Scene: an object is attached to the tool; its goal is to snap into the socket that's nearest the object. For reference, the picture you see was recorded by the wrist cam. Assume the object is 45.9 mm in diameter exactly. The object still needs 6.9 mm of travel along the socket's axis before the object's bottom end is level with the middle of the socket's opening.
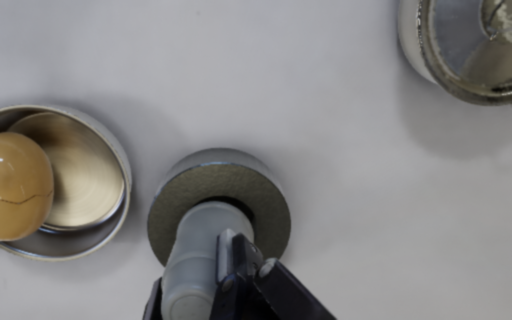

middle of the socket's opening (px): [220, 229]
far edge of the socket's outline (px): [219, 262]
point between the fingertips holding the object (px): [204, 264]
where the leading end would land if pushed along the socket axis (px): [216, 230]

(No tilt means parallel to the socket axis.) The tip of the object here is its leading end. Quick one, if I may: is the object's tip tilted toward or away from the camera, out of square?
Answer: Away

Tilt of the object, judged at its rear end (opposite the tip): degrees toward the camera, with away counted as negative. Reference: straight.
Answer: 2.9°

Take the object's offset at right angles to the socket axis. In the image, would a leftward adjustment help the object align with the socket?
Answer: No

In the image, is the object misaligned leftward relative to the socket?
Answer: Yes
